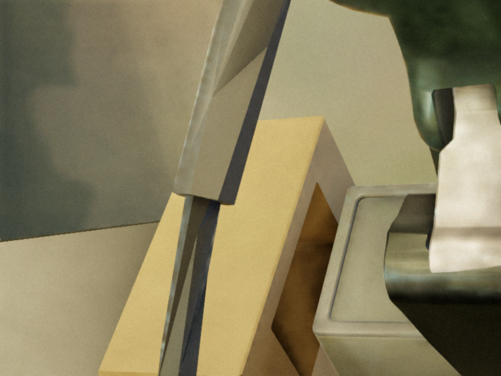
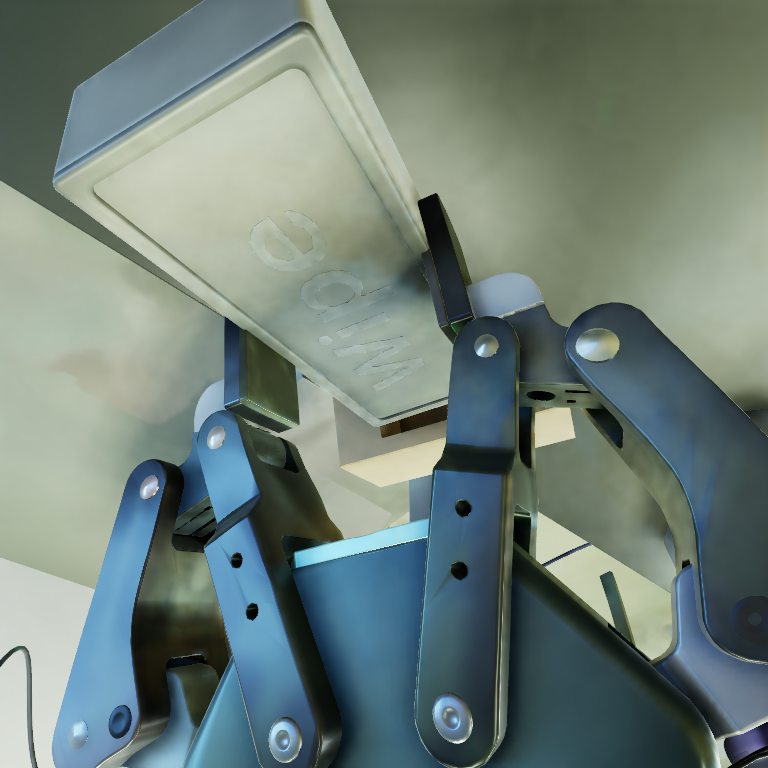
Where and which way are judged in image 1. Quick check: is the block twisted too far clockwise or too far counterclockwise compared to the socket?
counterclockwise
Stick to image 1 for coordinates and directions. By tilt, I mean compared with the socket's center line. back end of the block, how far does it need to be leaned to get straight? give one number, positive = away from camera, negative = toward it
-2°
